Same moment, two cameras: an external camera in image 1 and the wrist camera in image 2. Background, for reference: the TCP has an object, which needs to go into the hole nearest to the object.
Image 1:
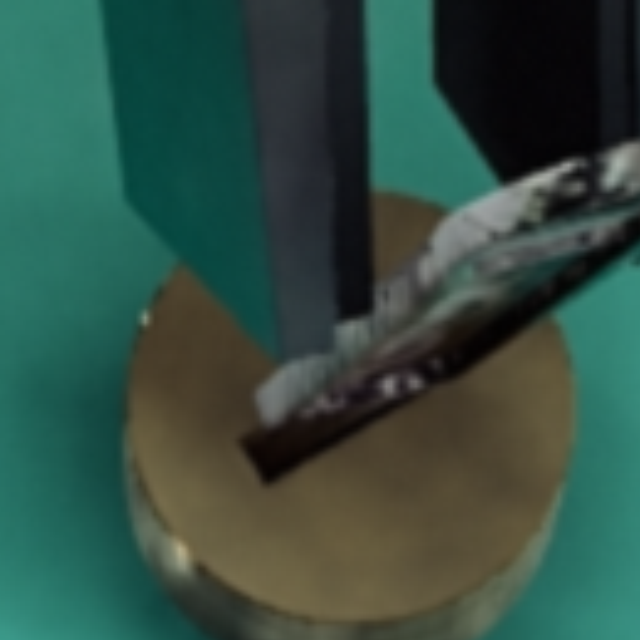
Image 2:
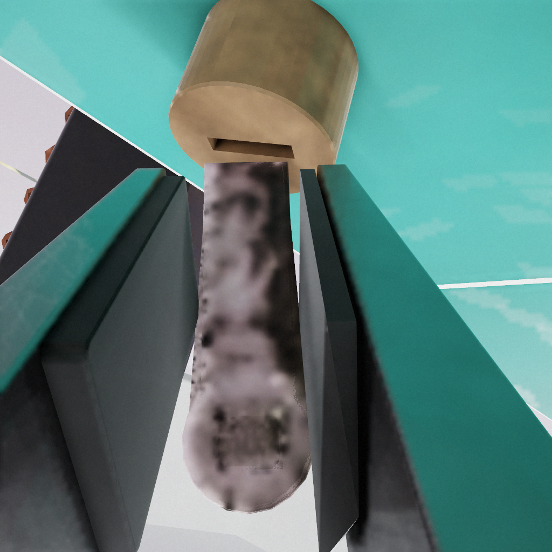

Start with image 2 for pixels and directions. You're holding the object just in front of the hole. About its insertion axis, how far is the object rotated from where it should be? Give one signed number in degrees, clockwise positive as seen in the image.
+13°

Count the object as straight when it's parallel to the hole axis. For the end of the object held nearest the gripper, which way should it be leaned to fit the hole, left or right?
left

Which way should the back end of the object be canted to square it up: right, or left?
It should be canted left.

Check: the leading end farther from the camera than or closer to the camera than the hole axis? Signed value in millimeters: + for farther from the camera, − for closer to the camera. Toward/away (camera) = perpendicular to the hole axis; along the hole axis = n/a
-0.4
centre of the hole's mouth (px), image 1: (351, 404)
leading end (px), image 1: (357, 385)
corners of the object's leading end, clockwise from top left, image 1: (253, 390), (446, 338), (460, 380), (266, 432)
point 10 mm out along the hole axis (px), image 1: (355, 370)
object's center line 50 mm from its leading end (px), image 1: (610, 190)
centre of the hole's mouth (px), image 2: (250, 148)
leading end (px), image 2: (246, 165)
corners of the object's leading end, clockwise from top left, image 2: (204, 161), (288, 160), (287, 168), (206, 170)
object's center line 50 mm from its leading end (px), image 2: (248, 468)
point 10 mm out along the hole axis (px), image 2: (234, 195)
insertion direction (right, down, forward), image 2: [0.26, -0.91, 0.33]
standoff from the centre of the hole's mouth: 3.8 mm
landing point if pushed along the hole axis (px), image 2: (252, 147)
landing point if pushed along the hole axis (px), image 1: (355, 398)

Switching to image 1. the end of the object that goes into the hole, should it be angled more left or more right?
right

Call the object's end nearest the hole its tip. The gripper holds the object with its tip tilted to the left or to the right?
The tip is tilted to the left.
